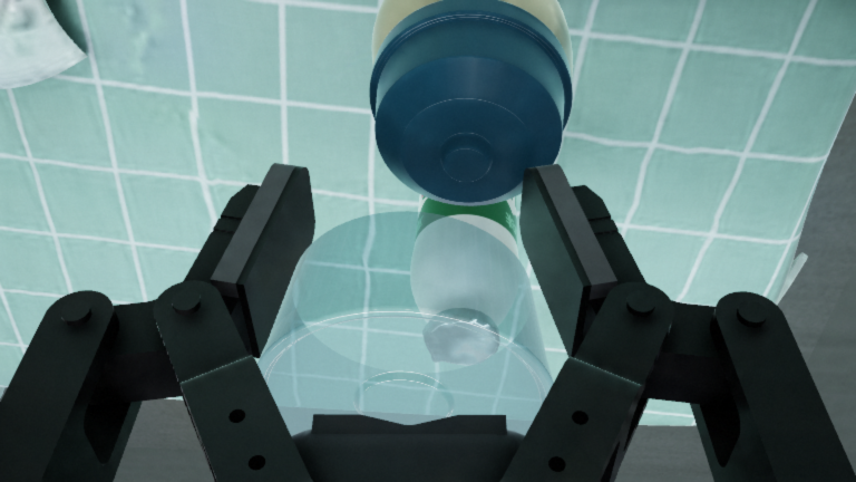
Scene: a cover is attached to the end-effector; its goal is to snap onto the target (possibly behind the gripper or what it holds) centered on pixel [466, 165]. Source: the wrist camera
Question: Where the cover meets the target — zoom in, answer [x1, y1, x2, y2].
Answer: [230, 40, 640, 450]
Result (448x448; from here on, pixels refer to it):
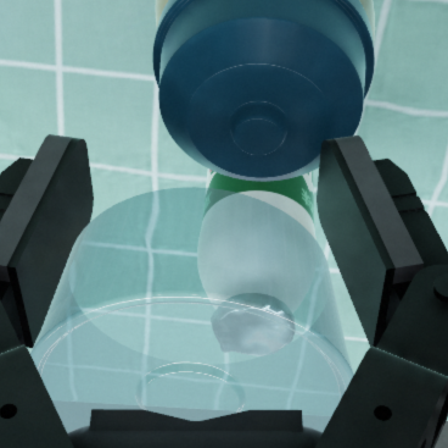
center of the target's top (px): (258, 137)
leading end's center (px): (198, 284)
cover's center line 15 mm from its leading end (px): (194, 349)
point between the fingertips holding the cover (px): (205, 167)
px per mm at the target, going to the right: 5.0
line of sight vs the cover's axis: 48°
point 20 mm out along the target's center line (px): (255, 206)
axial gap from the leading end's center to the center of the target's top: 33.2 mm
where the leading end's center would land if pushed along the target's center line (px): (211, 163)
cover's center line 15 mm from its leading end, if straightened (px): (192, 350)

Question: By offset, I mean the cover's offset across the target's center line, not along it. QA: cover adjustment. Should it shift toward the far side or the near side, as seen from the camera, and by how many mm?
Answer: Near side, 7.8 mm

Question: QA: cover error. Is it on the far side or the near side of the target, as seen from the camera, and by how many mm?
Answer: Far side, 7.8 mm

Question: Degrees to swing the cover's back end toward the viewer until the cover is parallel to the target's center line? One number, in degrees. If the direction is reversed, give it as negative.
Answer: -1

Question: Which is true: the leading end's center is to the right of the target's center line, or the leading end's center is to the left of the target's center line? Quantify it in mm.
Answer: 9.3 mm left
